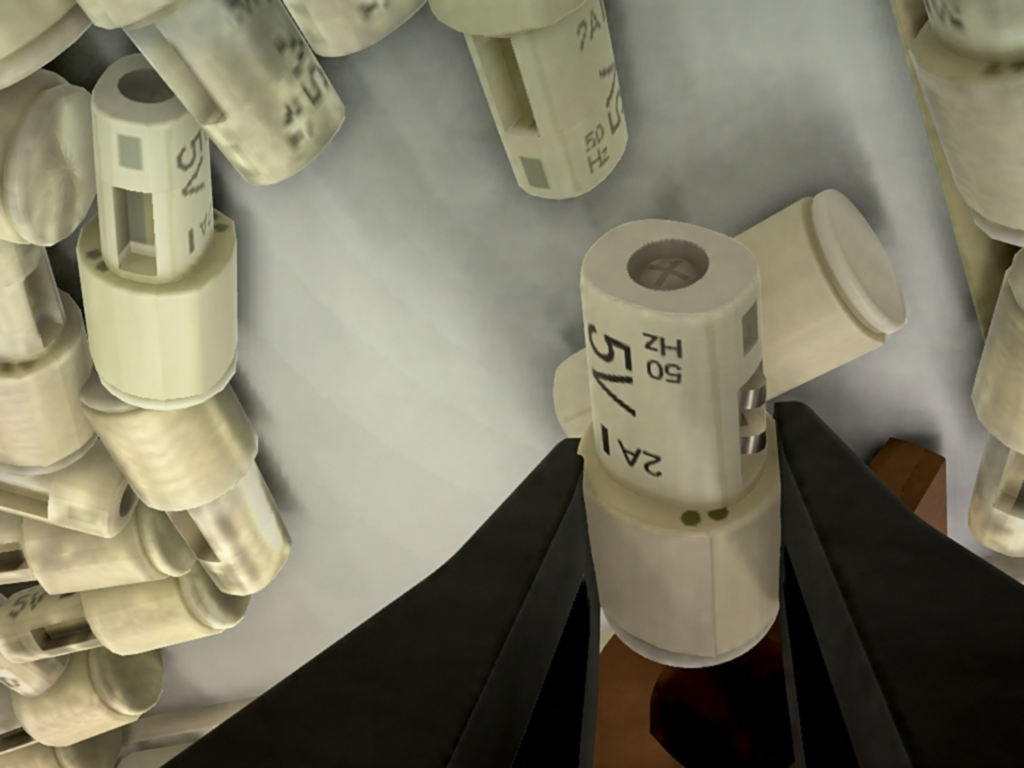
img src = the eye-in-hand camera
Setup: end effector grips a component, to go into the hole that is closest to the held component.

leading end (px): [689, 595]
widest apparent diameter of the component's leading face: 180 px
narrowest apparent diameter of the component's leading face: 145 px
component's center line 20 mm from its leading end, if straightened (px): [656, 476]

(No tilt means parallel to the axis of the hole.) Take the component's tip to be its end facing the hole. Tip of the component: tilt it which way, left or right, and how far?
7° to the right

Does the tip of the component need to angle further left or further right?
Further right
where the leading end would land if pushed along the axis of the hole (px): [733, 751]

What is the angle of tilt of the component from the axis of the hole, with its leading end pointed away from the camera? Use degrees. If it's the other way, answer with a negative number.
-1
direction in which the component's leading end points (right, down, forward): [0.14, 0.72, 0.68]
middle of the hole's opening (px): [732, 707]
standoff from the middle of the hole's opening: 35.0 mm
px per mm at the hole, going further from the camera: 7.0

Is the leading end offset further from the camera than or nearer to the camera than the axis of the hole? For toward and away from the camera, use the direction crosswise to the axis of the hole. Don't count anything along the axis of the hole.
nearer
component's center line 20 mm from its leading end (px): [681, 469]
